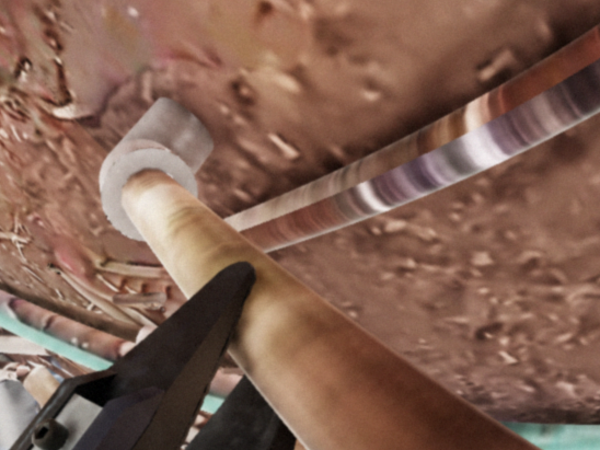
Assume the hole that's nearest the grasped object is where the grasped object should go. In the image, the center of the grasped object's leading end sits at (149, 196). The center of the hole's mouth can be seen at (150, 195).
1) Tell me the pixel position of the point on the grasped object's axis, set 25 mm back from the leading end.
(171, 219)
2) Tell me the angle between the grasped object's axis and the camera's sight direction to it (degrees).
21.2
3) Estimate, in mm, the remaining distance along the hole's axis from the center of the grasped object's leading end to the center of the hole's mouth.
Hard to tell from nearly end-on: probably 1 to 21 mm. A side view would help.
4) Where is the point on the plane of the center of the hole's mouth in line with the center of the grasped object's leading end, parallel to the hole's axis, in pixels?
(145, 190)
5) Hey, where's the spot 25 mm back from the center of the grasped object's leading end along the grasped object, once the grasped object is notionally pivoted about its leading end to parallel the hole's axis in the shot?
(158, 211)
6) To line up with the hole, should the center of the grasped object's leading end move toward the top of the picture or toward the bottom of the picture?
down
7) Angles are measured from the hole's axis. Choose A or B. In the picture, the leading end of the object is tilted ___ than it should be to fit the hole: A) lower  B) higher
B
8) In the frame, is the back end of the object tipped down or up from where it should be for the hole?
down
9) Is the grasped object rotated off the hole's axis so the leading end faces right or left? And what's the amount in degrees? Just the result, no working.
8.1° left
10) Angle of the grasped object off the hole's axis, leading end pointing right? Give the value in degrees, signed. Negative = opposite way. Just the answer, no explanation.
-8.1
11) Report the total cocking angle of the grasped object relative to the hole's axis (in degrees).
10.0
